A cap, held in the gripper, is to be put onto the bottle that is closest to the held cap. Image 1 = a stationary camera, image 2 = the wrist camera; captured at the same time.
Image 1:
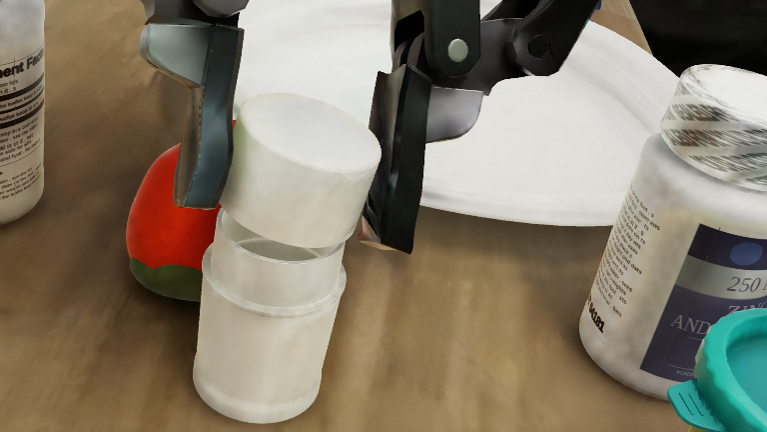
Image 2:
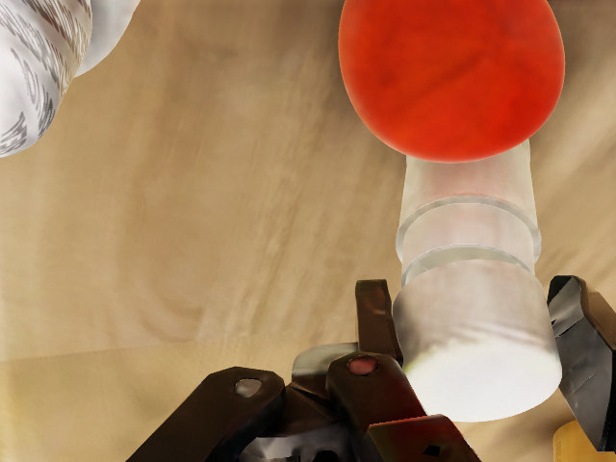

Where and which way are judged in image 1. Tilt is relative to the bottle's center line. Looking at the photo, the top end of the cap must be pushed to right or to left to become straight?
left
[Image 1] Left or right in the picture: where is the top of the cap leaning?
Right
